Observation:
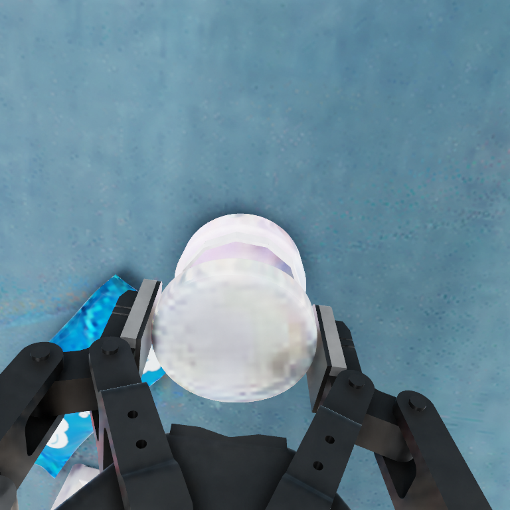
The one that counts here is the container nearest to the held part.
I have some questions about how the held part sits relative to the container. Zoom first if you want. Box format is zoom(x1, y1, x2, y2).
zoom(100, 200, 350, 450)
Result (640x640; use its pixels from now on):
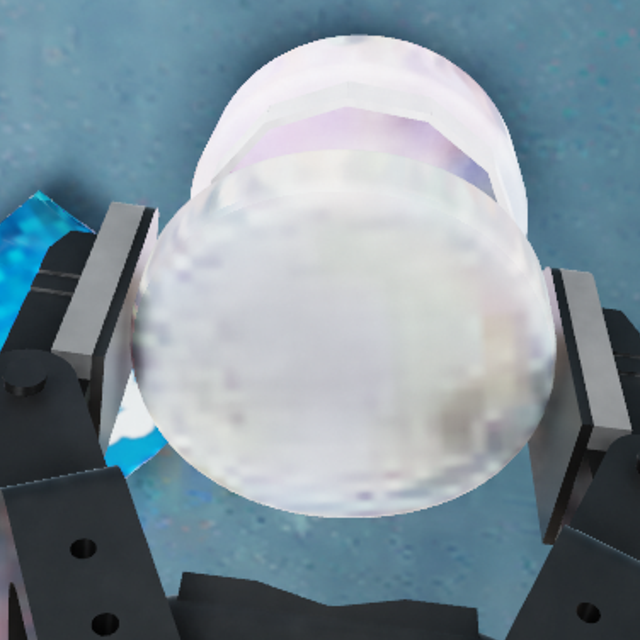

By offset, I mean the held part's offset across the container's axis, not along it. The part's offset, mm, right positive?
-1 mm

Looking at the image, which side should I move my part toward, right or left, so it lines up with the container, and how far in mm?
Right, 1 mm

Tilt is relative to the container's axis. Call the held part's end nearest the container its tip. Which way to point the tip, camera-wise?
Away from the camera.

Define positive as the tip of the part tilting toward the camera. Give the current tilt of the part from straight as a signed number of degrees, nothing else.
7

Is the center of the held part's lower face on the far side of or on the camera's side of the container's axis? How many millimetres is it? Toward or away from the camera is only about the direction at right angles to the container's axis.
Camera's side, 3 mm

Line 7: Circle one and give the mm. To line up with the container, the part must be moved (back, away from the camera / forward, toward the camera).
Back, away from the camera, 3 mm
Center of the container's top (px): (358, 246)
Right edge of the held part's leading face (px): (552, 342)
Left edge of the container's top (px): (199, 231)
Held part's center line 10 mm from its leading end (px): (342, 370)
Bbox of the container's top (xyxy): [202, 100, 515, 378]
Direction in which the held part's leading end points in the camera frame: [0.01, -0.49, 0.87]
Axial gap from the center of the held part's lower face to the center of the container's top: 30 mm
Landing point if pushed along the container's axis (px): (355, 231)
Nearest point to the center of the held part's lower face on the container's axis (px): (349, 342)
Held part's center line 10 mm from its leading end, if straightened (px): (342, 363)
